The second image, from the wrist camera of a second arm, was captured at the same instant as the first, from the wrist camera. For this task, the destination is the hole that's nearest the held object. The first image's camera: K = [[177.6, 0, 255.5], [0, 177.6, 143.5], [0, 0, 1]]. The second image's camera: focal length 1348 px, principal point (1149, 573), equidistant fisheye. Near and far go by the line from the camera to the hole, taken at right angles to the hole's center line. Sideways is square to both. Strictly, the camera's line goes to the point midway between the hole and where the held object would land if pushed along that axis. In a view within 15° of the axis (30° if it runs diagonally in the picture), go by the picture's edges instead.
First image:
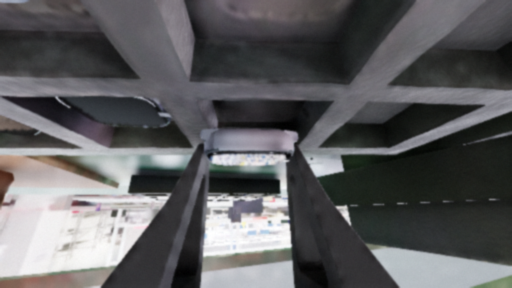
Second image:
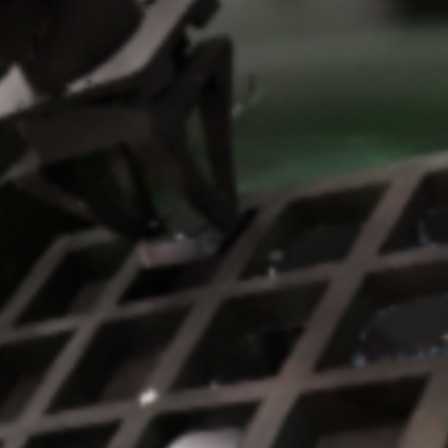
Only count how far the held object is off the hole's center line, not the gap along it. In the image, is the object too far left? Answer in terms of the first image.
Yes
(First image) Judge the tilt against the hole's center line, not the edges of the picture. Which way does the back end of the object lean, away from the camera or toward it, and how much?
Away from the camera, 5 degrees.
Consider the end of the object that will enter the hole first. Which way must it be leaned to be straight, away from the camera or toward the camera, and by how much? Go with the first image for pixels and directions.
Away from the camera, 5°
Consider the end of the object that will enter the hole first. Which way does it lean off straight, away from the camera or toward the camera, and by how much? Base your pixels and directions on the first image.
Toward the camera, 5°
